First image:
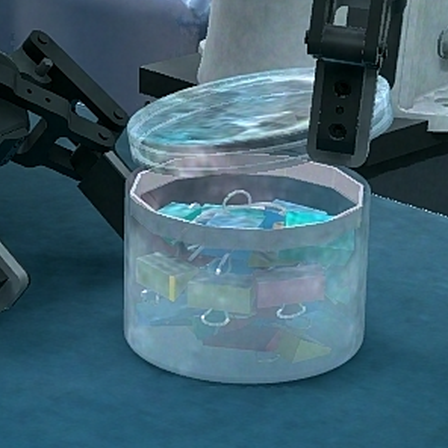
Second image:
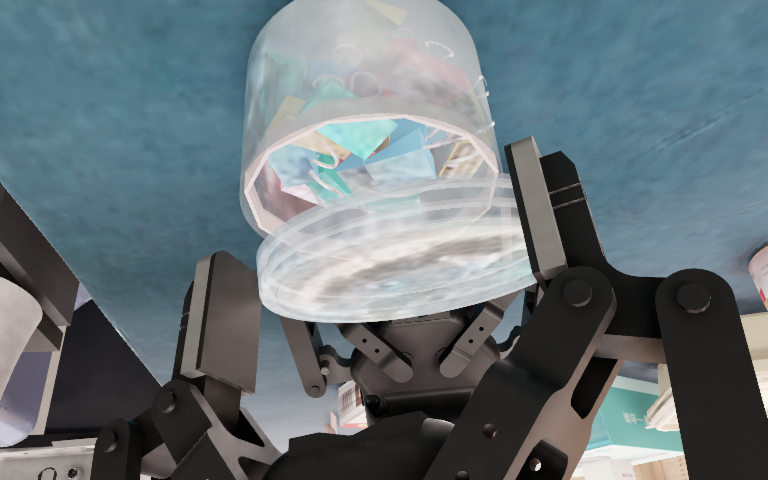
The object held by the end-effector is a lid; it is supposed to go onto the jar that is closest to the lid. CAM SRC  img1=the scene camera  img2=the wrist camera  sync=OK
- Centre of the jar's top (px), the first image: (248, 189)
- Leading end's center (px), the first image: (262, 134)
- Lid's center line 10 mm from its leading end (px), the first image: (258, 109)
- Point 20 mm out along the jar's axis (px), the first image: (249, 141)
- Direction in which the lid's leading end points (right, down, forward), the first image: [0.15, 0.95, 0.28]
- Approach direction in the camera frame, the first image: [-0.03, 0.95, 0.32]
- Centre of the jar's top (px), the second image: (373, 200)
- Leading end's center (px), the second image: (414, 246)
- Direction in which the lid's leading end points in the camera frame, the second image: [-0.15, -0.93, 0.34]
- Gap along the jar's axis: 28.9 mm
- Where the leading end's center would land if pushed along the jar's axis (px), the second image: (405, 174)
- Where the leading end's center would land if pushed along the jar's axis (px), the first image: (260, 205)
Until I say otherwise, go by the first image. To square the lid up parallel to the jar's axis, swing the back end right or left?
Right
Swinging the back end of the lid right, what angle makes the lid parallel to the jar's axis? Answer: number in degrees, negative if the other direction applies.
11
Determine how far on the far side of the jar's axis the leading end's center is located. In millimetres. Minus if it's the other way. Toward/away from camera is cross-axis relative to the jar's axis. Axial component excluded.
-18.3
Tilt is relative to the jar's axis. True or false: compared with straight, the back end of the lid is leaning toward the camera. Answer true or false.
false
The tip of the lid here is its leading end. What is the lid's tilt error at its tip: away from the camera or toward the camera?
The tip is off by 2° toward the camera.
